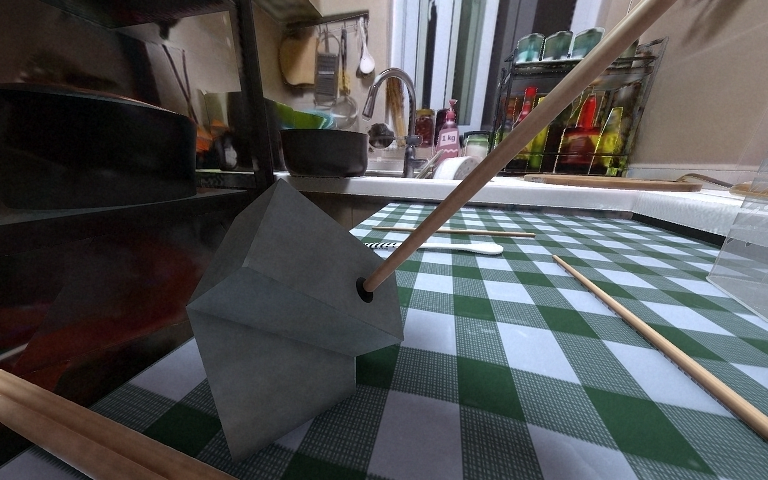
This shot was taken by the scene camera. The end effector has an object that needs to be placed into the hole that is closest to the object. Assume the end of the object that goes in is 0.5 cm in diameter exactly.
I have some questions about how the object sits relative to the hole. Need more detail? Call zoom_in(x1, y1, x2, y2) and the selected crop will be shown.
zoom_in(350, 230, 450, 330)
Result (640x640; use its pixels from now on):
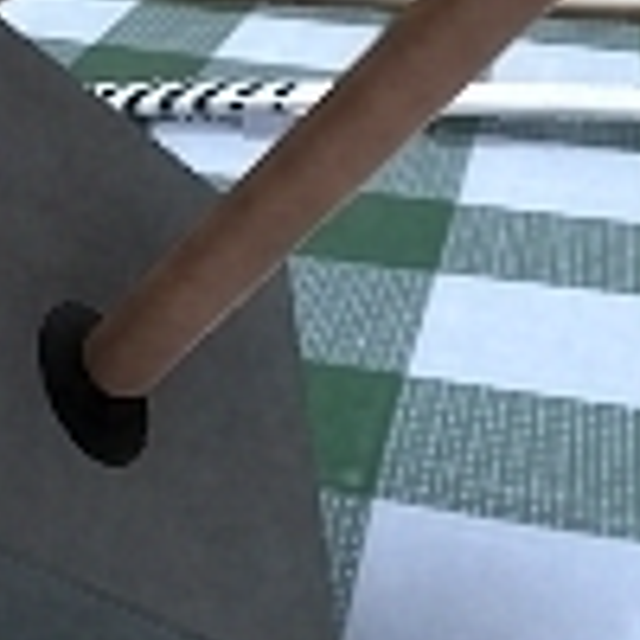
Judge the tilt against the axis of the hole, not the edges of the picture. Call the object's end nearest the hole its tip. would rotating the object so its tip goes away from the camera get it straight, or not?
yes
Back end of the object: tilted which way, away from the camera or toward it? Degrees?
Away from the camera, 7°
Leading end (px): (103, 376)
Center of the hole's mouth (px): (95, 382)
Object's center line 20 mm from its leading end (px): (358, 125)
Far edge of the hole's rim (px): (136, 363)
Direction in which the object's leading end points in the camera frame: [-0.68, 0.70, 0.22]
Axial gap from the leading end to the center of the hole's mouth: 0.8 mm
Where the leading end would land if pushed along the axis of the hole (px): (92, 381)
